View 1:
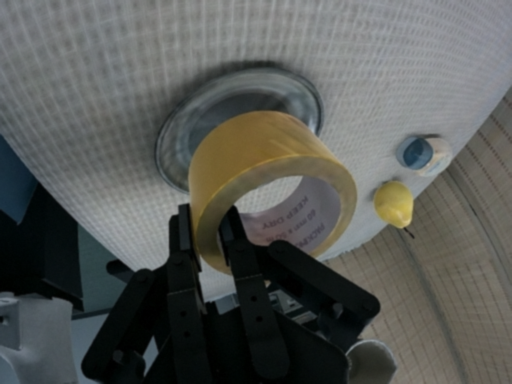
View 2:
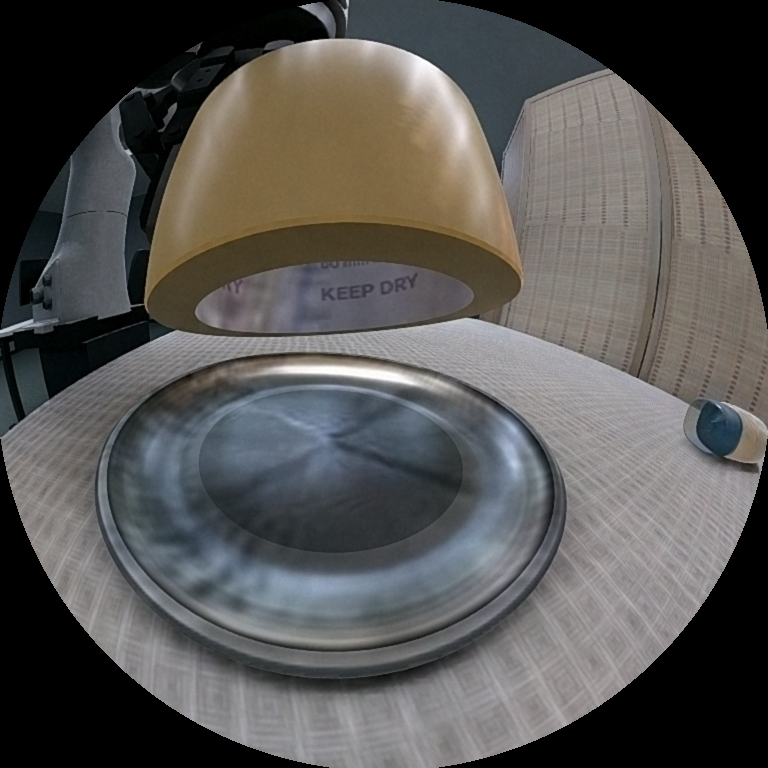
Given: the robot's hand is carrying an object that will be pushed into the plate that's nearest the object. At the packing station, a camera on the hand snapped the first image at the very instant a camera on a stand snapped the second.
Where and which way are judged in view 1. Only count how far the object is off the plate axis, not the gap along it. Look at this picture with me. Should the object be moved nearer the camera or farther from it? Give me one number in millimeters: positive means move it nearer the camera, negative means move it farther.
-1.2 mm
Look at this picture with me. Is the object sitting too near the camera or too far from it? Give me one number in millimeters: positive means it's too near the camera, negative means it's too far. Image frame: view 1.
+1.2 mm
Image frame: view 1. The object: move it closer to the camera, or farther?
Farther
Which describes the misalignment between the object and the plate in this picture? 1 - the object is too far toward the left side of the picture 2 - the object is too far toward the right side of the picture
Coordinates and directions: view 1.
1
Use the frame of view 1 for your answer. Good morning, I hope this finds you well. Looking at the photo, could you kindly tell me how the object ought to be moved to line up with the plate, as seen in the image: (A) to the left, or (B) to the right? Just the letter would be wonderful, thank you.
B
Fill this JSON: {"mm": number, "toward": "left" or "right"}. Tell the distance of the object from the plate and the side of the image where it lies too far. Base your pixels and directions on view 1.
{"mm": 0.7, "toward": "left"}
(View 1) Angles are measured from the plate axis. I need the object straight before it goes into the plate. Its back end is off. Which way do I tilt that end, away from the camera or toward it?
Away from the camera.
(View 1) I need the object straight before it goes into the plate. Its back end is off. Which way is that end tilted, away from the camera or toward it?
Toward the camera.
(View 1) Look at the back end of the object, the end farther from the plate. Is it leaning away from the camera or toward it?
Toward it
